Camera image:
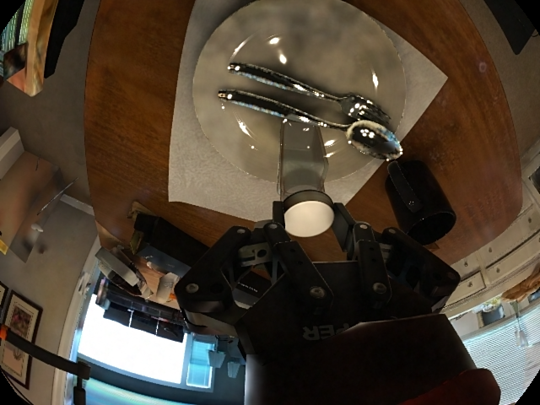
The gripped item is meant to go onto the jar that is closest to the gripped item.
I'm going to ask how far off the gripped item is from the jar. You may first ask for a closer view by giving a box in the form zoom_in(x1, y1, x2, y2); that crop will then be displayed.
zoom_in(260, 160, 360, 260)
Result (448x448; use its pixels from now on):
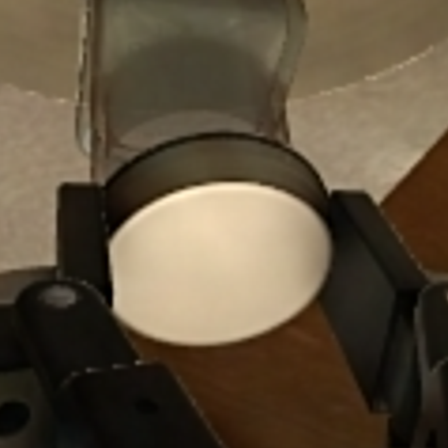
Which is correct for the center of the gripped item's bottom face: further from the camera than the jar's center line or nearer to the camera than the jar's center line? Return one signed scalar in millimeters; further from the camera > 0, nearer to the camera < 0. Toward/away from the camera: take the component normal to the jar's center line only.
+3.2
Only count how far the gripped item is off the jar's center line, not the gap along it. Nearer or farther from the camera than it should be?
farther
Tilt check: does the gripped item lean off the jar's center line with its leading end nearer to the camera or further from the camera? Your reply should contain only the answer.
Further
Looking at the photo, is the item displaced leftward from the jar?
No
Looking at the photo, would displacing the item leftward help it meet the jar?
Yes
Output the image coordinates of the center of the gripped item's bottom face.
(208, 224)
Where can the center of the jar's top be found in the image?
(192, 175)
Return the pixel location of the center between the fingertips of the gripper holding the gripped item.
(208, 231)
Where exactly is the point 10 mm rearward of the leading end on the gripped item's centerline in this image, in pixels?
(216, 266)
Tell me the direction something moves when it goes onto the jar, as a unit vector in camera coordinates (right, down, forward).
[0.06, -0.75, 0.66]
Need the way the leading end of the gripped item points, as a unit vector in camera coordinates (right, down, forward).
[-0.01, -0.68, 0.73]
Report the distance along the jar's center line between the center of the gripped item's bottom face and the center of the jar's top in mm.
9.1 mm
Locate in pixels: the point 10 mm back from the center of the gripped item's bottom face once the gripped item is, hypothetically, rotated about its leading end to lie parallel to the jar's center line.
(211, 269)
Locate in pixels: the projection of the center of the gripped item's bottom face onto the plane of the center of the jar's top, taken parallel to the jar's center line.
(206, 186)
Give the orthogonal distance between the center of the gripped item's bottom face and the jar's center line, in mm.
4.0
